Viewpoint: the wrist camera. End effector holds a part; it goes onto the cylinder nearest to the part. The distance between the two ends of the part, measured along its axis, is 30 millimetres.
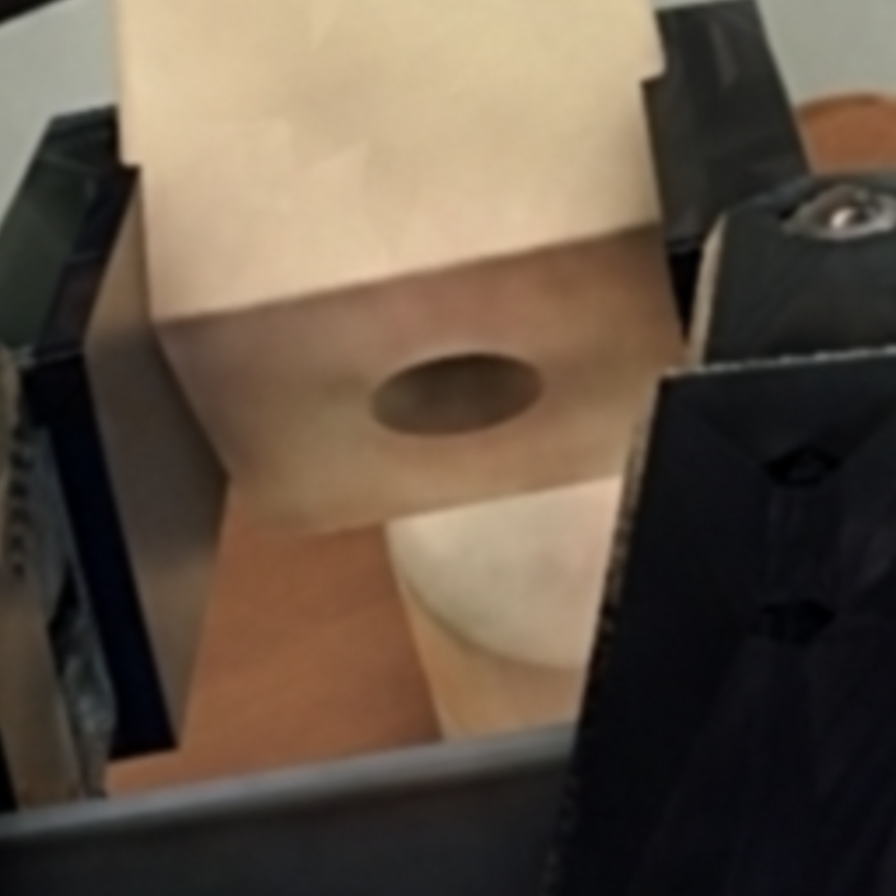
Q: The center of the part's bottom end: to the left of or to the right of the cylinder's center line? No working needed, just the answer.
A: Left

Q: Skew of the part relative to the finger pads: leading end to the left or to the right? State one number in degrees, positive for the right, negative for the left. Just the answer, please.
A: 0

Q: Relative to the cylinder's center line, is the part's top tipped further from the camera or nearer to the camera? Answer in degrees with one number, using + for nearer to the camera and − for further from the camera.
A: -1

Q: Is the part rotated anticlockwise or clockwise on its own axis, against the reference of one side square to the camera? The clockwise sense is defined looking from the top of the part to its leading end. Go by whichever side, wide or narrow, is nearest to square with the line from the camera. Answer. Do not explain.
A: Clockwise

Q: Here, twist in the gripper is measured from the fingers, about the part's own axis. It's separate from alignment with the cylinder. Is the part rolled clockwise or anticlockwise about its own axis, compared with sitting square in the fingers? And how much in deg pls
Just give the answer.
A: Anticlockwise, 1°

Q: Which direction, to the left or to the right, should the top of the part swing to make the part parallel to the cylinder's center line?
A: Right

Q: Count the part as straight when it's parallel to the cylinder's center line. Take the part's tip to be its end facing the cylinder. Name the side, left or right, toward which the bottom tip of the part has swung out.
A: right

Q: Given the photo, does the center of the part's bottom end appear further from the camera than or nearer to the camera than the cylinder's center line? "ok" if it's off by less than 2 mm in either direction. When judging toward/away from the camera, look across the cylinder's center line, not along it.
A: Nearer

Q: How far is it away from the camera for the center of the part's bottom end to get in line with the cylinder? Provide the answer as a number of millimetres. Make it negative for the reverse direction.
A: 4.5
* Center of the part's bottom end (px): (468, 296)
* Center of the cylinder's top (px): (566, 476)
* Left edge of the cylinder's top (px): (375, 508)
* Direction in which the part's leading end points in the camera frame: [0.16, 0.60, 0.78]
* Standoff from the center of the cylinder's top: 41.0 mm
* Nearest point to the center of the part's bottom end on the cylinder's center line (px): (530, 220)
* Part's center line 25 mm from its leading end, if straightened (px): (429, 93)
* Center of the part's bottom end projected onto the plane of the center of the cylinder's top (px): (515, 543)
